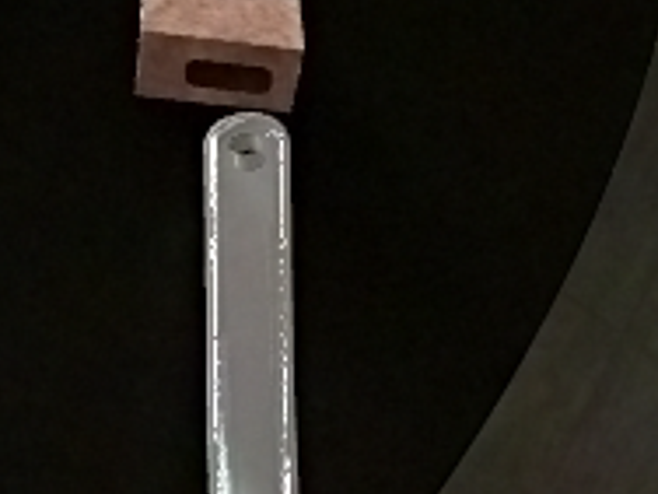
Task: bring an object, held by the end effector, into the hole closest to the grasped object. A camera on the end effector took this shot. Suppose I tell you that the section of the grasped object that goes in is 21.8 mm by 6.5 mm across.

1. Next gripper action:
Tilt the object's tail end 8° towards the camera, pivoting on its leading end. Turn it 17° clockwise, as seen from its tail end. Shift the object 4.2 mm left. Then guide it straight in.
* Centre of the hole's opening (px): (229, 77)
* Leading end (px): (246, 117)
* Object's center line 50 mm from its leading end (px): (250, 275)
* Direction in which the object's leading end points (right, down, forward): [-0.06, -0.77, 0.64]
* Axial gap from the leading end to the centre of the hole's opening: 18.0 mm
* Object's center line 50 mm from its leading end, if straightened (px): (250, 254)
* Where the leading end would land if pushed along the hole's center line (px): (245, 77)
